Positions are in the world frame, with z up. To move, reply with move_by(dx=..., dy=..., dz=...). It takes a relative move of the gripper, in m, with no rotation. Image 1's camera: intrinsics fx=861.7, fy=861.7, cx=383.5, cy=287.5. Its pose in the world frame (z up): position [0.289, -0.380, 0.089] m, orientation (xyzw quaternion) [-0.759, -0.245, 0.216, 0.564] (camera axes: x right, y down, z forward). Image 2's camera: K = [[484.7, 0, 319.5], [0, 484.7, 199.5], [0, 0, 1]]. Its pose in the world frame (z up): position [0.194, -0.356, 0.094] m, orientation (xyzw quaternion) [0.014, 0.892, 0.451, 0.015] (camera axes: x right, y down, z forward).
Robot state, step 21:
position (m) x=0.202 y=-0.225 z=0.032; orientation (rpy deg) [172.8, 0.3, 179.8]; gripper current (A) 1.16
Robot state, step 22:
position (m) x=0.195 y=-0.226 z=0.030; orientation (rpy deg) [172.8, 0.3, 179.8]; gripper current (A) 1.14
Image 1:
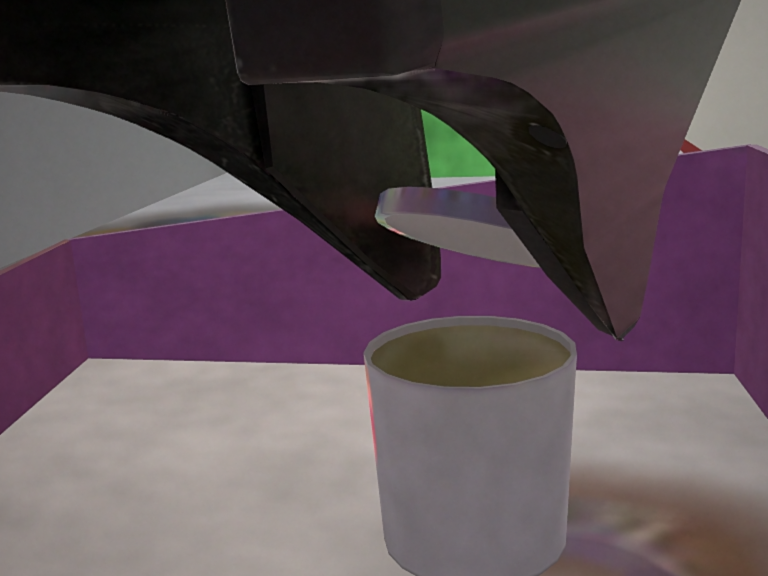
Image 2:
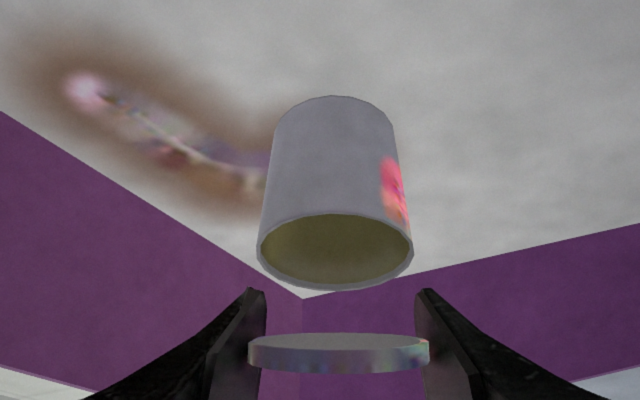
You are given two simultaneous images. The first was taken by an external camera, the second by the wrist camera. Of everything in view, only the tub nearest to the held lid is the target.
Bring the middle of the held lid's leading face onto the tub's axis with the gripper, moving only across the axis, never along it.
move_by(dx=0.001, dy=-0.009, dz=0.000)
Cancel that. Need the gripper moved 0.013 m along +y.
move_by(dx=0.000, dy=0.013, dz=0.000)
